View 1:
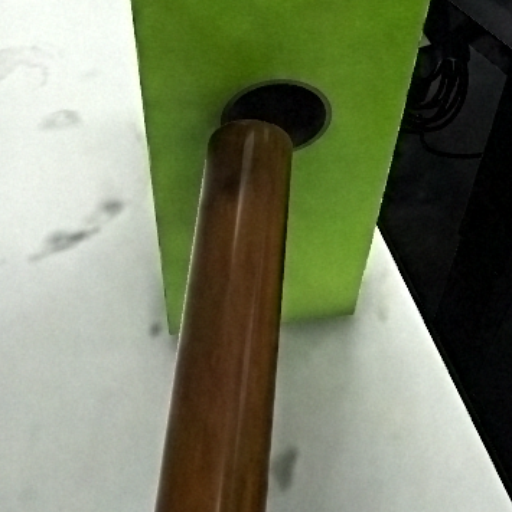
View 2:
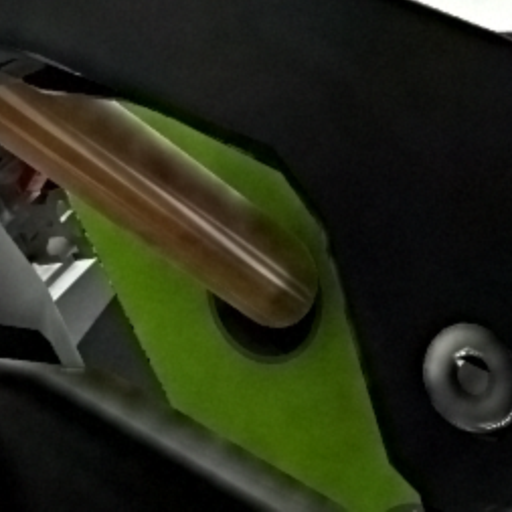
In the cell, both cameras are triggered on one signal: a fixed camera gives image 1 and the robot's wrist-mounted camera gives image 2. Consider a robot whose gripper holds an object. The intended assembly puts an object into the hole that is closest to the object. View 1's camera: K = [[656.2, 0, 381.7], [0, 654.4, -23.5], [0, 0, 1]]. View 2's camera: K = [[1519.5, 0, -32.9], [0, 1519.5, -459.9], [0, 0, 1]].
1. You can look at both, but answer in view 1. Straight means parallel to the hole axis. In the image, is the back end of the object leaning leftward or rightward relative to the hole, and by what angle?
Leftward, 7.1°
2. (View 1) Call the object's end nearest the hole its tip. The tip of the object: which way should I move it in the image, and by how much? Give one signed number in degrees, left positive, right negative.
7.1°
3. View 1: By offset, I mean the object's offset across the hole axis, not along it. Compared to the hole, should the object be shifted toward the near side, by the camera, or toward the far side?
Toward the far side, 1.1 mm.
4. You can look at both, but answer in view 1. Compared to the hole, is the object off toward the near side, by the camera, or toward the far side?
Toward the near side, 1.1 mm.
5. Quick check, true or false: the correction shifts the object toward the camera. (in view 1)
False
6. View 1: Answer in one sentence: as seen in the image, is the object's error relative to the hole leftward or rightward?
Its error is leftward.
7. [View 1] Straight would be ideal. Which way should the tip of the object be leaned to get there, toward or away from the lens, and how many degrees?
Away from the lens, 9.1°
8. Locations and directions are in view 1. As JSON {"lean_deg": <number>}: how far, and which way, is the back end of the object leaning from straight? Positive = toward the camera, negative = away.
{"lean_deg": -9.1}
